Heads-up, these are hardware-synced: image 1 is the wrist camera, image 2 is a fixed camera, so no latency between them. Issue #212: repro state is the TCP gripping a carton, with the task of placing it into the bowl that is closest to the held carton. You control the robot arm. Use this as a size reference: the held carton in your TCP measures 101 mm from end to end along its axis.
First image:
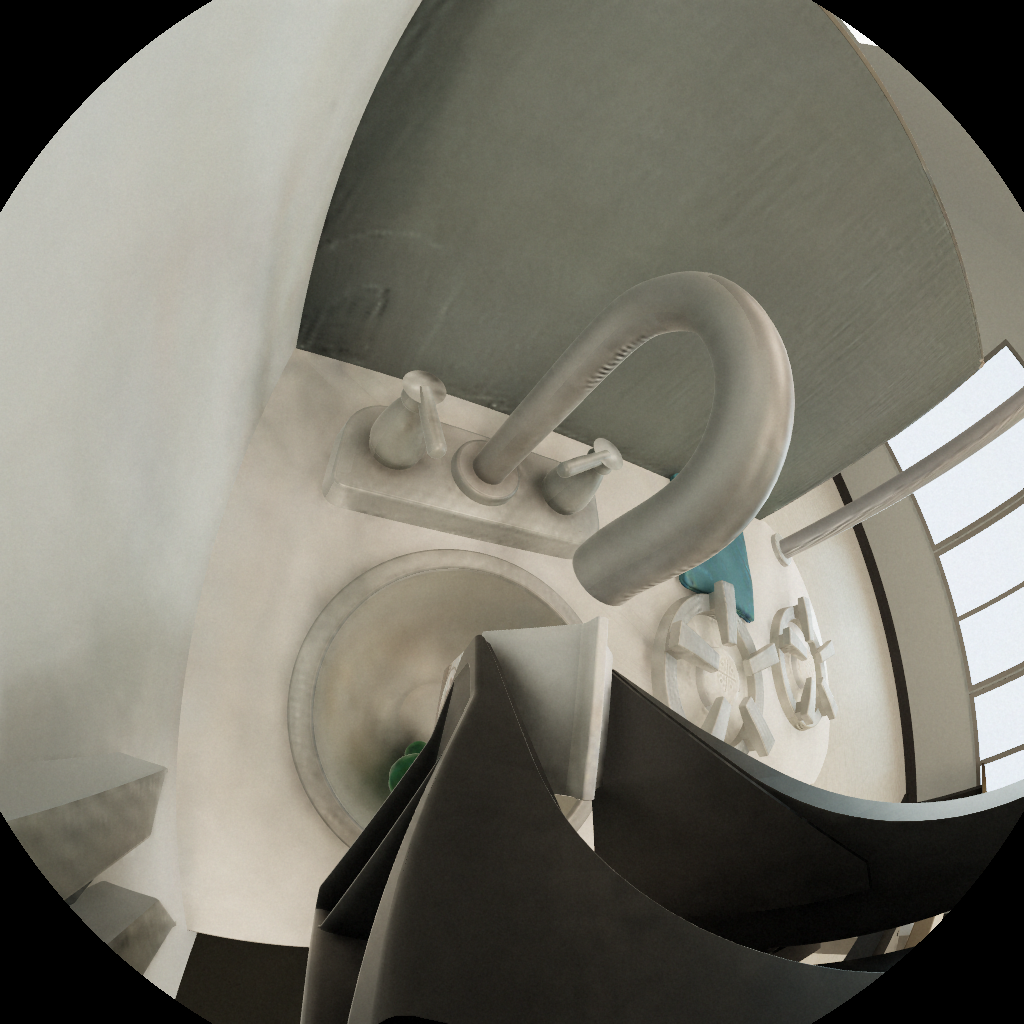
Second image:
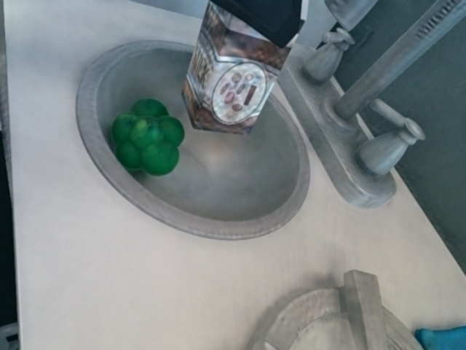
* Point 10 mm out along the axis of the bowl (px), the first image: [489, 716]
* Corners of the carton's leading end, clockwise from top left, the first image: [444, 666], [530, 682], [519, 766], [429, 753]
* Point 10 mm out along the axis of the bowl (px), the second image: [218, 112]
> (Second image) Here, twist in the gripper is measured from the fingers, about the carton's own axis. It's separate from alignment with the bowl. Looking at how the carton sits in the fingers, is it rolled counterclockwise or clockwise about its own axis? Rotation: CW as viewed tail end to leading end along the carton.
Counterclockwise
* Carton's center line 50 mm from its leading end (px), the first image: [518, 715]
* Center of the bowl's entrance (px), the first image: [478, 717]
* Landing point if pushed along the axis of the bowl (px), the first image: [475, 718]
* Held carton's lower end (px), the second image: [214, 114]
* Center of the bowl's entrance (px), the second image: [212, 122]
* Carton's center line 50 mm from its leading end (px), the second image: [243, 37]
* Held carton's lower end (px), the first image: [481, 718]
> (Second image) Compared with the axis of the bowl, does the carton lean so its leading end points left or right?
Right
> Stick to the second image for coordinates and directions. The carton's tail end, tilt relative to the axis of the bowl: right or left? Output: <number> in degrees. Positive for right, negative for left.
-9
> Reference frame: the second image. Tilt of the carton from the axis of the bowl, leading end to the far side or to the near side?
Near side
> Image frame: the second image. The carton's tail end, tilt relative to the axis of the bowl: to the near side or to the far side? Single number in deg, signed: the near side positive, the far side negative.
-9
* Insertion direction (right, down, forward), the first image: [-0.49, 0.45, 0.75]
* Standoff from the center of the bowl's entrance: 7 mm
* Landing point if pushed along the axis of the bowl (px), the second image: [210, 120]
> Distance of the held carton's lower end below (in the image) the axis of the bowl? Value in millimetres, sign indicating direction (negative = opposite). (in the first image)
0
